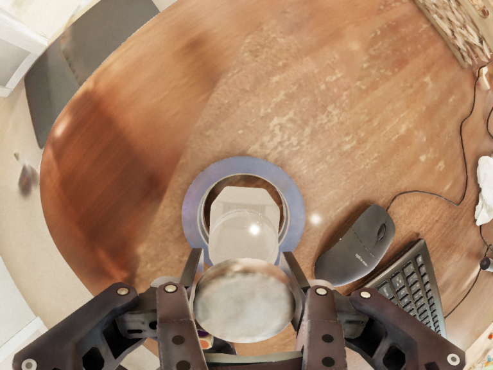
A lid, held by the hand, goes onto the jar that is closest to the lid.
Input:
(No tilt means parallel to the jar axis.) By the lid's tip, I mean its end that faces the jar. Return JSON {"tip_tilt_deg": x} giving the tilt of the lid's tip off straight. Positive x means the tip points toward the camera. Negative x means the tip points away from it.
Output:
{"tip_tilt_deg": 6}
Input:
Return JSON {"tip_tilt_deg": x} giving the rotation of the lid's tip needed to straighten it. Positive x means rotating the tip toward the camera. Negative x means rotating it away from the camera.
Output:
{"tip_tilt_deg": -6}
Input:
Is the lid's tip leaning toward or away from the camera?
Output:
It's leaning toward the camera.
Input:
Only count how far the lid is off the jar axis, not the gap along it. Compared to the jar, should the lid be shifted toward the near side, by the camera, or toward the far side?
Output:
Toward the near side, 16.6 mm.
